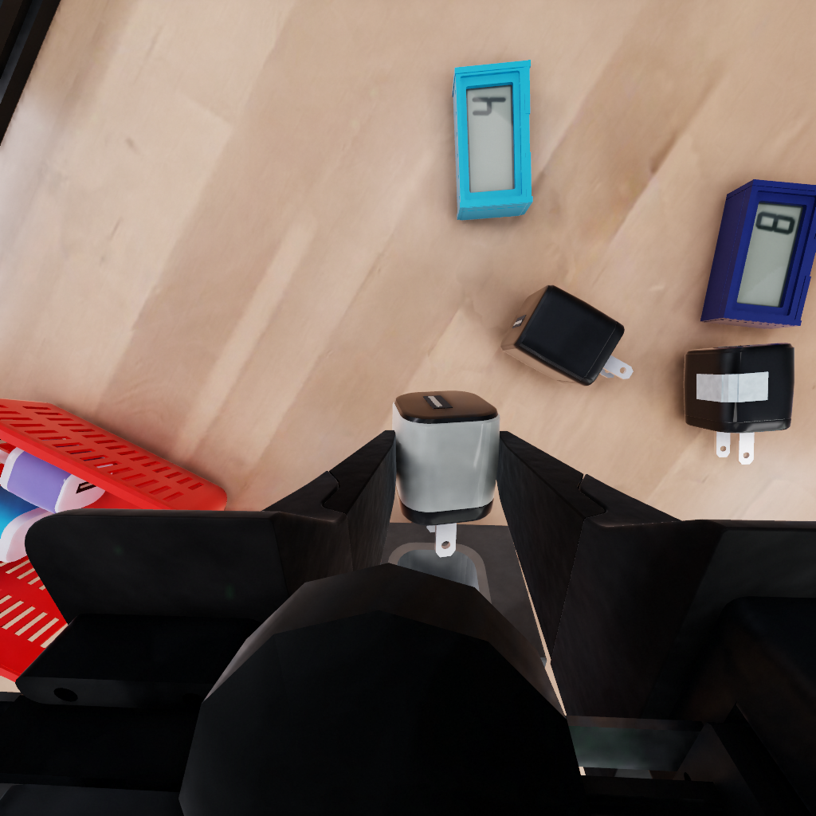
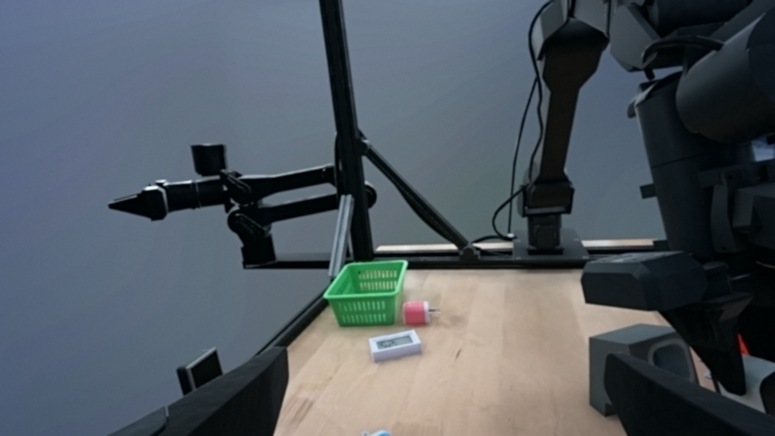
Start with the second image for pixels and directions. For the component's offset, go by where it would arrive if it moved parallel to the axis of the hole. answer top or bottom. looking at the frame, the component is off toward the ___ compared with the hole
top
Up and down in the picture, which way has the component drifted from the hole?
Up
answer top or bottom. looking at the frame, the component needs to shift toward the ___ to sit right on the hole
bottom
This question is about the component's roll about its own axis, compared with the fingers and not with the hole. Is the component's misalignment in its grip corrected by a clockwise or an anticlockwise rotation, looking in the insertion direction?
Clockwise
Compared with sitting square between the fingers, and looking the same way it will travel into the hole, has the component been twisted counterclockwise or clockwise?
counterclockwise
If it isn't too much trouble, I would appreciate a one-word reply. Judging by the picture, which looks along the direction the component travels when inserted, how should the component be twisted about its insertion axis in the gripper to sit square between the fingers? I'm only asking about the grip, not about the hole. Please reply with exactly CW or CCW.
CW
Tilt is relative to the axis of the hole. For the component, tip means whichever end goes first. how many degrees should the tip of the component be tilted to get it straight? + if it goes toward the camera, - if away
-4°
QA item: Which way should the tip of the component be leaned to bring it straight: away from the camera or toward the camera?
The tip should be leaned 4° away from the camera.
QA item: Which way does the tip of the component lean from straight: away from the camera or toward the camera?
The tip leans 4° toward the camera.
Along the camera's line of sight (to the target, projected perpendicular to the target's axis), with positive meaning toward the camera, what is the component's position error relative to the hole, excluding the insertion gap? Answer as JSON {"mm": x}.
{"mm": 2}
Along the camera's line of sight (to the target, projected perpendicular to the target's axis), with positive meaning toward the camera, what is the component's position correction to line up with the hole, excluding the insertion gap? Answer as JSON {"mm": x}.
{"mm": -2}
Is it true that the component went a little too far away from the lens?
No
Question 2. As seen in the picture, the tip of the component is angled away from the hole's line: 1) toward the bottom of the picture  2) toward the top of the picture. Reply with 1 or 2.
2
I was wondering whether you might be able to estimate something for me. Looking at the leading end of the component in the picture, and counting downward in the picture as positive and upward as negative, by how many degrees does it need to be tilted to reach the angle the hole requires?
+9°
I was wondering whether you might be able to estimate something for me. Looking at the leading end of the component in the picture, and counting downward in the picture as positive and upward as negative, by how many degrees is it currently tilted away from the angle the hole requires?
-9°
